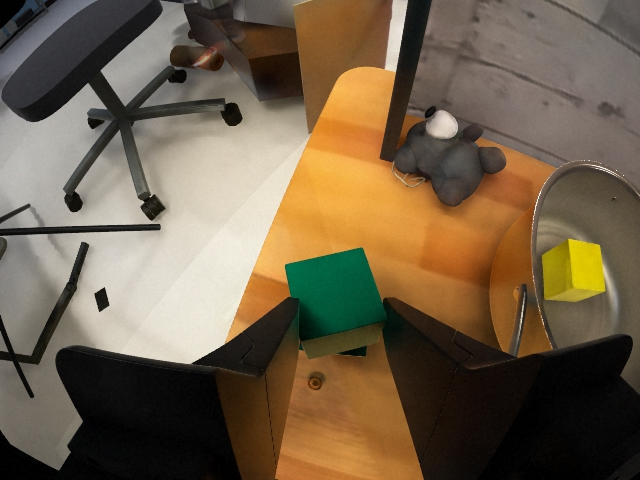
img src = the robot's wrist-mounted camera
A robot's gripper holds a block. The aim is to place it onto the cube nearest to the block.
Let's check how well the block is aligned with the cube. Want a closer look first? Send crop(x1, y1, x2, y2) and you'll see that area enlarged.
crop(260, 230, 420, 390)
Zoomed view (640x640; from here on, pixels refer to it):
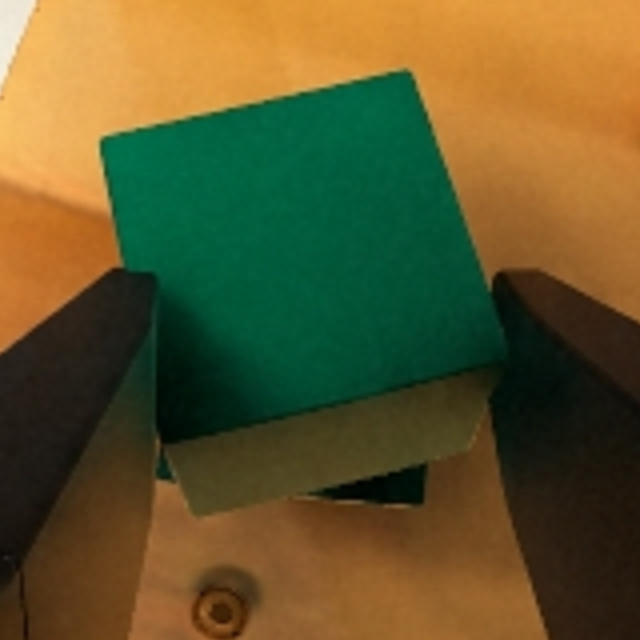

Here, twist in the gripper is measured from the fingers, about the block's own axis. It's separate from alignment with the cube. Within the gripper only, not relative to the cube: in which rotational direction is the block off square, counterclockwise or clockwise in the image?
Counterclockwise

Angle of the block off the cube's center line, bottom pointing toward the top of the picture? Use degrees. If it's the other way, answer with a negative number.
-13

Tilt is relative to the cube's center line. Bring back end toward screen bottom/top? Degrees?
Toward screen bottom, 13°

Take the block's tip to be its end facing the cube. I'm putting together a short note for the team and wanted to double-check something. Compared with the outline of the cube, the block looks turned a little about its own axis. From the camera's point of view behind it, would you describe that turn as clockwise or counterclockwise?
Counterclockwise

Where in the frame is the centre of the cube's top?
[303, 362]

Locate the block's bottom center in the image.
[298, 358]

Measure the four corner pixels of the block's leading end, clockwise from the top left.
[135, 266], [393, 207], [471, 451], [190, 521]

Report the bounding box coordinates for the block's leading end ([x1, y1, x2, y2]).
[135, 207, 471, 521]

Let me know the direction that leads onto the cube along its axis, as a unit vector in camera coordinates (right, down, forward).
[0.05, 0.36, 0.93]

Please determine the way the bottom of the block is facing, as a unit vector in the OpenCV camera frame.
[0.05, 0.56, 0.83]

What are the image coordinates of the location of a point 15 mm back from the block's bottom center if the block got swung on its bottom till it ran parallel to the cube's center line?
[297, 339]

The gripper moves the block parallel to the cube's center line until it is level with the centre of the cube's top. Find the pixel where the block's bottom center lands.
[298, 364]

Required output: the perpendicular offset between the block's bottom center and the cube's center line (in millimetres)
0.5 mm
